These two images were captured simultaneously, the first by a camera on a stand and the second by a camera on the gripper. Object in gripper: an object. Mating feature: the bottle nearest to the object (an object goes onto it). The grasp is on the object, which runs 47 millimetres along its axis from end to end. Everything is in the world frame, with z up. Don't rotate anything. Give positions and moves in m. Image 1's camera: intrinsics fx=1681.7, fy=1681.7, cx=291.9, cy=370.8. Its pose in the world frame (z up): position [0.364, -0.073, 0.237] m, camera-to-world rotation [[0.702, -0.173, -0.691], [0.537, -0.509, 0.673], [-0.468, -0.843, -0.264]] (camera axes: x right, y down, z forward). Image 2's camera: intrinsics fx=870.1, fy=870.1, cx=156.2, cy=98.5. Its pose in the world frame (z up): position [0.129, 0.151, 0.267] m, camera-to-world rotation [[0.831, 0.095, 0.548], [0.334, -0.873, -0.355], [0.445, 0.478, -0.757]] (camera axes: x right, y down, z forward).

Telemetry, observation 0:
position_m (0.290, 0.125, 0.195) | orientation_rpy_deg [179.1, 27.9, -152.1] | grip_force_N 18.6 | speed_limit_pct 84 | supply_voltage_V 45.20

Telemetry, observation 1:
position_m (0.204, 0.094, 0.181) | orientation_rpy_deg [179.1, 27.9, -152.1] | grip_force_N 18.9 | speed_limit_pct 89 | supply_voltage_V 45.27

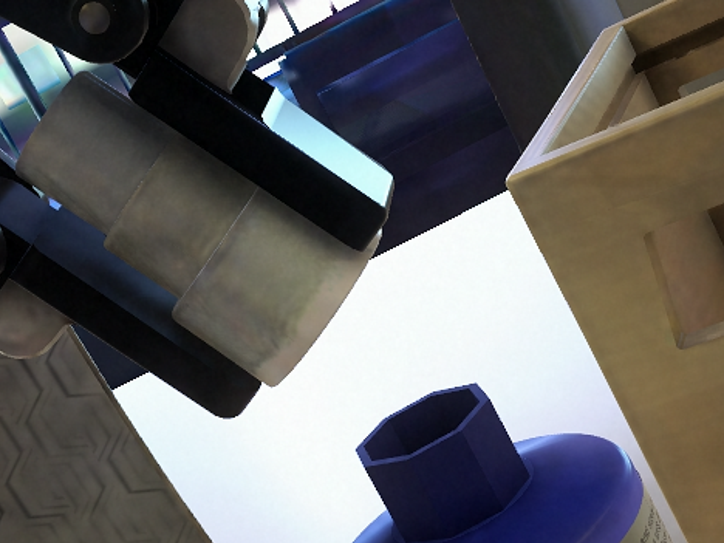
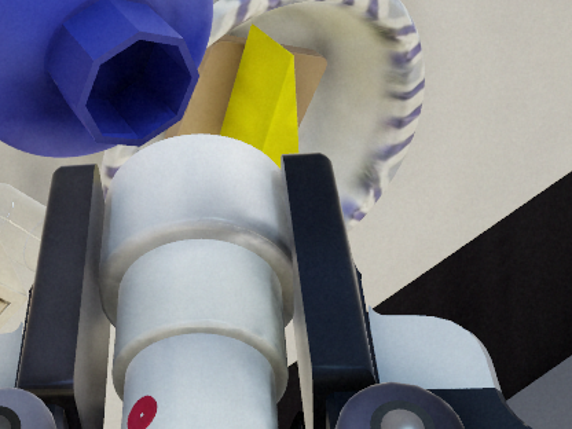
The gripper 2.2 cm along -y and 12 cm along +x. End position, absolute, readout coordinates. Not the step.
(0.324, 0.072, 0.181)
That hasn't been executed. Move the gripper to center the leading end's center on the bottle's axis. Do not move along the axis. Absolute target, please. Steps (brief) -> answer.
Now at (0.204, 0.094, 0.181)
Move by (-0.001, 0.007, 0.000)
x: 0.204 - 0.001 = 0.203
y: 0.094 + 0.007 = 0.101
z: 0.181 + 0.000 = 0.181
Final answer: (0.203, 0.101, 0.181)
